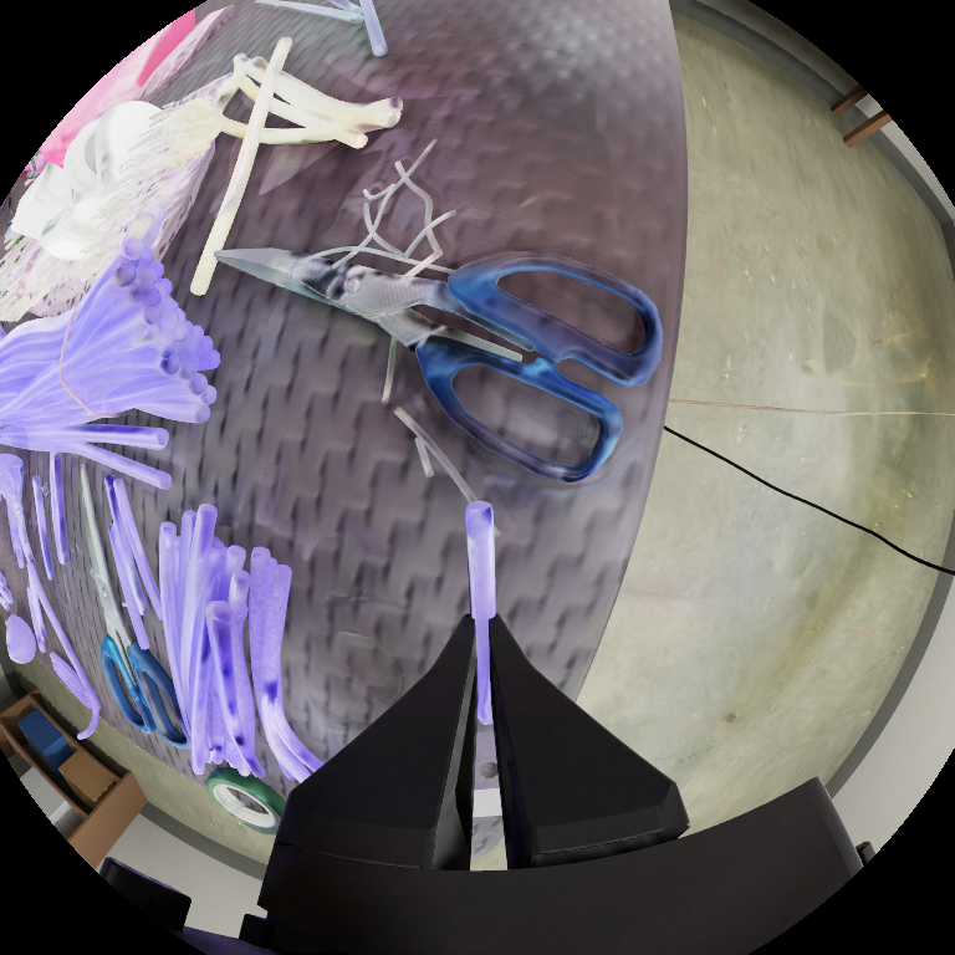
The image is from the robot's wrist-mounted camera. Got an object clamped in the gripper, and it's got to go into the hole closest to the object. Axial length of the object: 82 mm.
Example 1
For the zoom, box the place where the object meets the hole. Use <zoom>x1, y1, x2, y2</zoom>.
<zoom>400, 640, 580, 820</zoom>
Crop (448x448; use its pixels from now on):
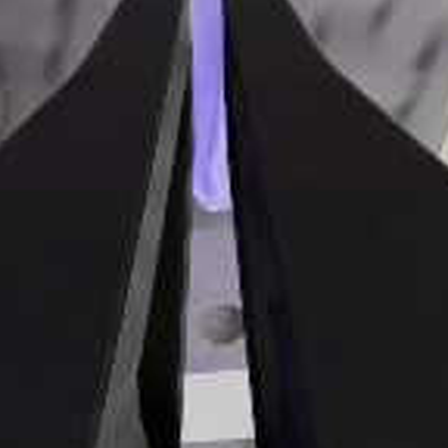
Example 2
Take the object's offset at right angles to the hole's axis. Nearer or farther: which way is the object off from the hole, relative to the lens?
Farther
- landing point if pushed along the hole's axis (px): [219, 291]
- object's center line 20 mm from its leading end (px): [214, 108]
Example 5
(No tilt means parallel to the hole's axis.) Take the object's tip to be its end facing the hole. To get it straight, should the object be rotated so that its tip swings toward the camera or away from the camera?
Away from the camera
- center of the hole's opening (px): [223, 324]
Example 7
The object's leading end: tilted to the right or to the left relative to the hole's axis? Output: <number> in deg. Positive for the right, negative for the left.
1
